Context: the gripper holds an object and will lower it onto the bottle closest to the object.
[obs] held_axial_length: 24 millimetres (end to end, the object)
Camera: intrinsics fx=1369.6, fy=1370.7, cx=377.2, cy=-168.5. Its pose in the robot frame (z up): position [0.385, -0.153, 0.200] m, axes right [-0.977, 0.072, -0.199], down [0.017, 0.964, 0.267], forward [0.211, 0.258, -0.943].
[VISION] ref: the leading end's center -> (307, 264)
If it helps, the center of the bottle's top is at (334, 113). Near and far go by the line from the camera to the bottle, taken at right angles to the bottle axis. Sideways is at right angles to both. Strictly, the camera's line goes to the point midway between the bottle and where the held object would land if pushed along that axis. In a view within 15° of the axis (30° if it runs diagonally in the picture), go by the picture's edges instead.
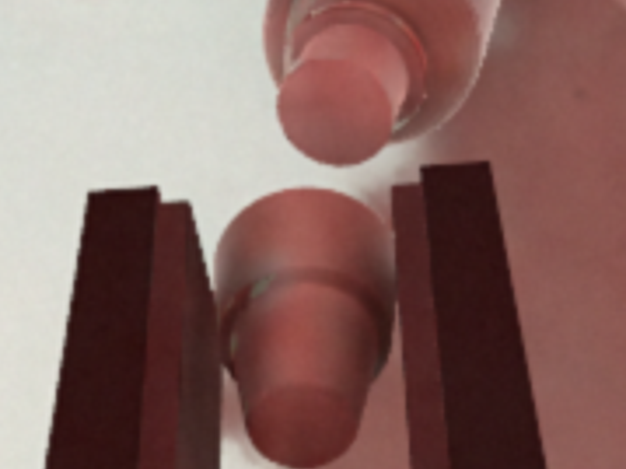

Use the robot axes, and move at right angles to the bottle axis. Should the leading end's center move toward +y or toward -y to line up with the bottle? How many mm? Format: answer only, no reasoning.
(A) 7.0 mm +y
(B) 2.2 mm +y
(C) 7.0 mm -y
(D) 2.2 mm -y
C

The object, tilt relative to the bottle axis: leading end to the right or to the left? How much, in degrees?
left, 13°

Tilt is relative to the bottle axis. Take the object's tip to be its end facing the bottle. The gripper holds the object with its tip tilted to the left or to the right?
The tip is tilted to the left.

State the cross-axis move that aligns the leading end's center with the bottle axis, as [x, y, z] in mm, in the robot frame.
[1.4, -7.0, 0.0]

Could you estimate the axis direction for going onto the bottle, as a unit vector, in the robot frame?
[0.00, 0.00, -1.00]

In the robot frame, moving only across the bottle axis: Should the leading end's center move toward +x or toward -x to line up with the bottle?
+x

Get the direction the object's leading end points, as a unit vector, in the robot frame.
[0.22, -0.06, -0.97]

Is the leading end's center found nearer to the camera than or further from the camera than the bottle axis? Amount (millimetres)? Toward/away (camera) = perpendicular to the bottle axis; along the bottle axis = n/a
further, 5.6 mm

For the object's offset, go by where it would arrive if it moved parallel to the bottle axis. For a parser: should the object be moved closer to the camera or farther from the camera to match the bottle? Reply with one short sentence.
It should be moved closer to the camera.

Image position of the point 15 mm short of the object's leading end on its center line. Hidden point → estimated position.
(304, 360)

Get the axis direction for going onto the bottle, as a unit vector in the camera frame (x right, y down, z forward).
[0.20, -0.27, 0.94]

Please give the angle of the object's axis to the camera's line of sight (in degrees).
36°

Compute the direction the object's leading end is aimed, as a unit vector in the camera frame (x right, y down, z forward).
[-0.03, -0.31, 0.95]

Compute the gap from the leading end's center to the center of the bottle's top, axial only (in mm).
21.0 mm

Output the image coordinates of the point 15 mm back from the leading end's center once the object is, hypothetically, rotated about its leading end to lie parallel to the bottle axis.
(268, 352)

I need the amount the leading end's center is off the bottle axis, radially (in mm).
7.1 mm
